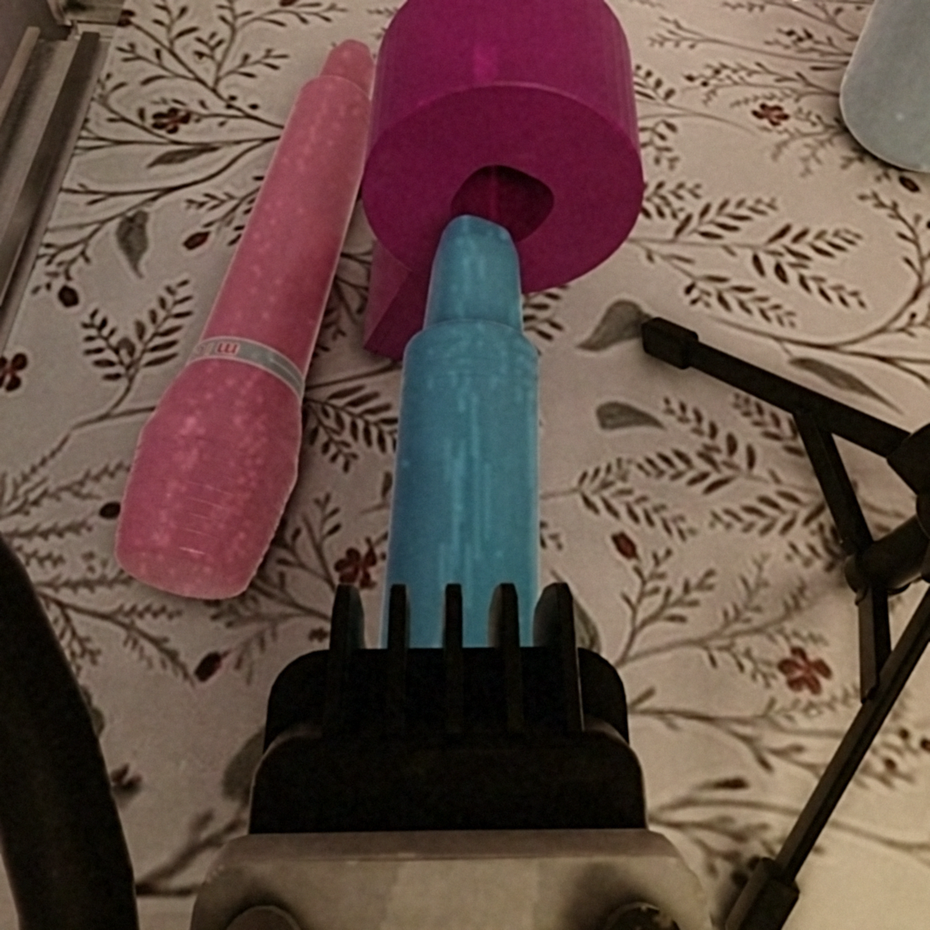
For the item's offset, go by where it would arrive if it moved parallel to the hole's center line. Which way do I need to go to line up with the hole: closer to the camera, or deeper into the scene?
Deeper into the scene.

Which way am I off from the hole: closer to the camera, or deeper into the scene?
Closer to the camera.

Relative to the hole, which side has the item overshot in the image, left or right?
Left

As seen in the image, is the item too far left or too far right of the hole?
Too far left

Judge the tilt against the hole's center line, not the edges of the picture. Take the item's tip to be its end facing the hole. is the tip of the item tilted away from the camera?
no

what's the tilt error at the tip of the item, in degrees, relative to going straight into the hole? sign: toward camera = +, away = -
+5.3°

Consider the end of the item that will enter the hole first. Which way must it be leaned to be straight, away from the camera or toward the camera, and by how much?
Away from the camera, 5.3°
